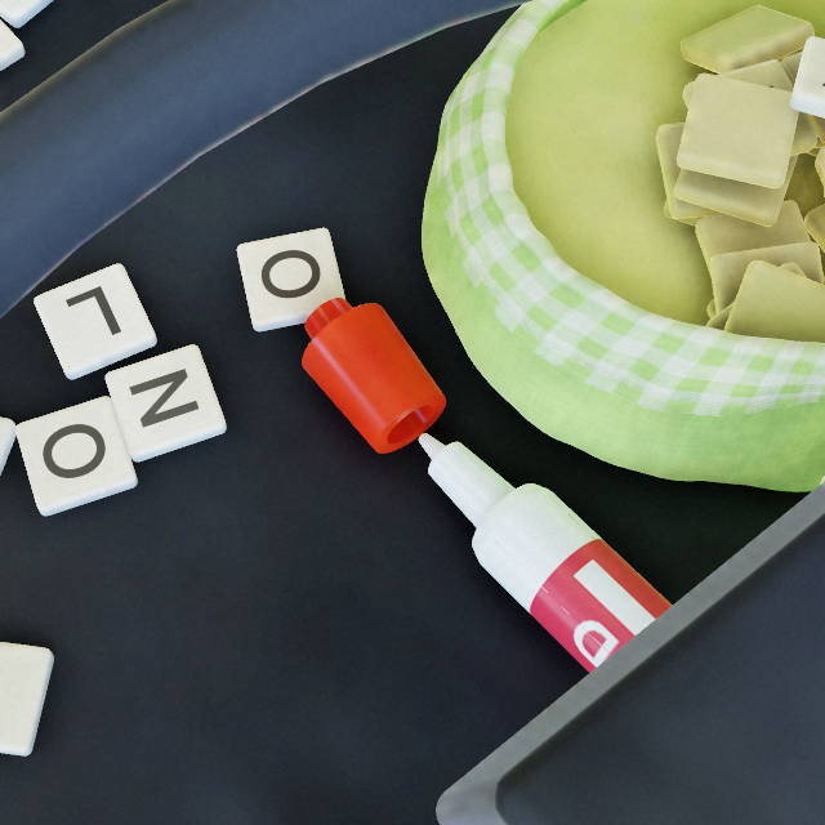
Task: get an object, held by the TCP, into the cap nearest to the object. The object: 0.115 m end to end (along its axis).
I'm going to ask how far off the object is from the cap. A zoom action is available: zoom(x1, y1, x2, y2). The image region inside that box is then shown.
zoom(340, 350, 570, 580)
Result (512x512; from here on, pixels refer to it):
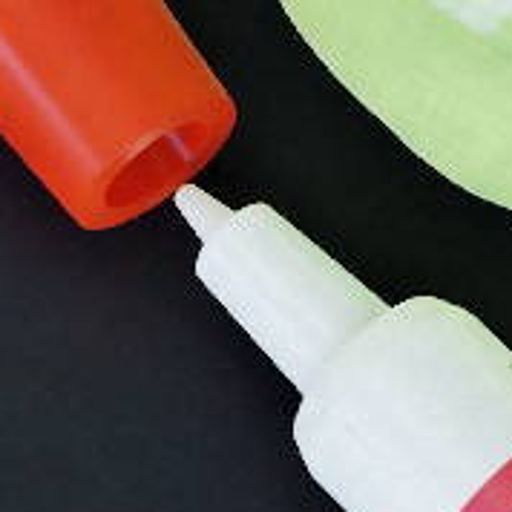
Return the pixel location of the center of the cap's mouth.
(157, 165)
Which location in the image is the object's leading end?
(181, 191)
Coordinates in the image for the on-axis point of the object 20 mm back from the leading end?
(347, 352)
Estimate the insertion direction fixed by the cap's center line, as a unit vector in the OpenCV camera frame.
[-0.58, -0.74, 0.34]
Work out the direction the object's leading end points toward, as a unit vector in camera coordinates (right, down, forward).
[-0.66, -0.63, 0.41]
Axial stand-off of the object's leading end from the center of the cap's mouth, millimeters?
2.8 mm
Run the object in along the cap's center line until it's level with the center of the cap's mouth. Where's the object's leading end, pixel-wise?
(162, 166)
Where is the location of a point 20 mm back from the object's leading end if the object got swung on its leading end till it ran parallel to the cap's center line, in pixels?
(327, 377)
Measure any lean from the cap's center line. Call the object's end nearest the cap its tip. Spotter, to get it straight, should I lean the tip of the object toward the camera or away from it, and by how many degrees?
Toward the camera, 4°
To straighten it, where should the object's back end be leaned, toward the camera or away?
It should be leaned away from the camera.
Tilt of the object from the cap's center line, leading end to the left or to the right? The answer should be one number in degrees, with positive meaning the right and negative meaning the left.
-7
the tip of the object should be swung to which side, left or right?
right
